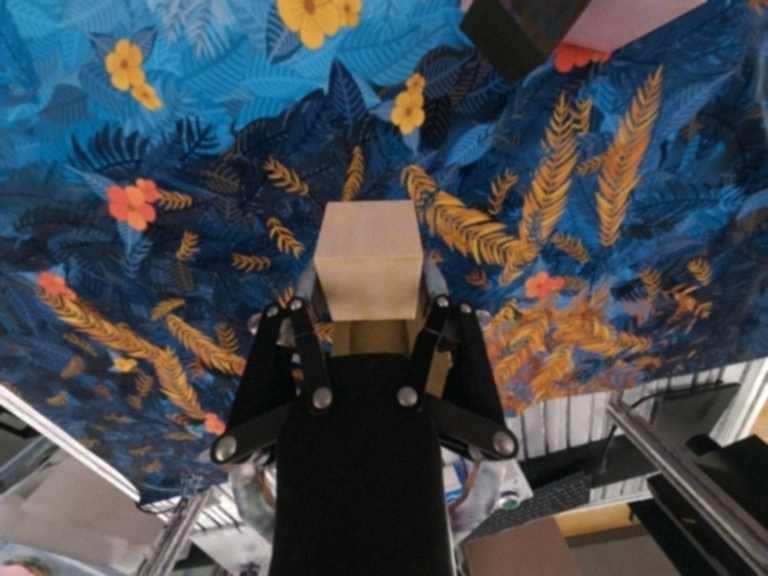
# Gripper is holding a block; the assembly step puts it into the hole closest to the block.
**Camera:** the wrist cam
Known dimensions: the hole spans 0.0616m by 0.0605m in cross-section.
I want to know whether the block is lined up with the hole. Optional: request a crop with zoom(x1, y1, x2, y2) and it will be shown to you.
zoom(270, 190, 510, 430)
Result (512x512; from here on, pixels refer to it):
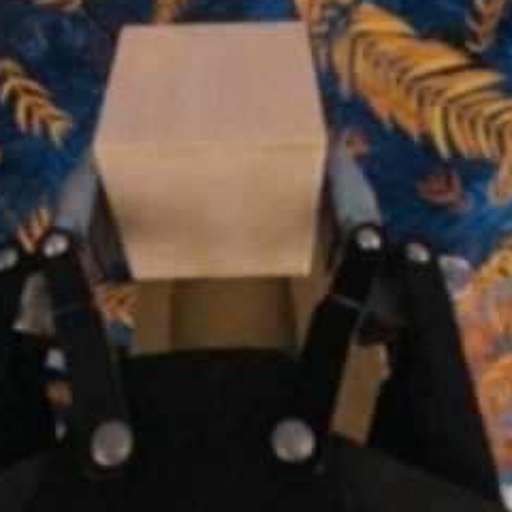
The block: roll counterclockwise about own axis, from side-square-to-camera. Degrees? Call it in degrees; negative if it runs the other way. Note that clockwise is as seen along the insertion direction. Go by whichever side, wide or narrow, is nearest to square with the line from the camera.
-4
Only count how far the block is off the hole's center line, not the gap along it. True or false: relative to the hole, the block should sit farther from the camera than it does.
False
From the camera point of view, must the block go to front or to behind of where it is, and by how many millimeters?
To front, 5.7 mm
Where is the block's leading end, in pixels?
[222, 211]
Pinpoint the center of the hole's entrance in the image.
[232, 316]
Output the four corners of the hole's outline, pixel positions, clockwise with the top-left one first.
[169, 266], [291, 260], [305, 376], [162, 383]
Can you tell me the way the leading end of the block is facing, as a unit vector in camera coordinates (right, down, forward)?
[0.02, 0.65, 0.76]
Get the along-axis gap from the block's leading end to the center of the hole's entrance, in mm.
69.6 mm
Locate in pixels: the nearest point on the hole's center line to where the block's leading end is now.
[227, 223]
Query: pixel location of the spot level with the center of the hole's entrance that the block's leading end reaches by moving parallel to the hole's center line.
[228, 306]
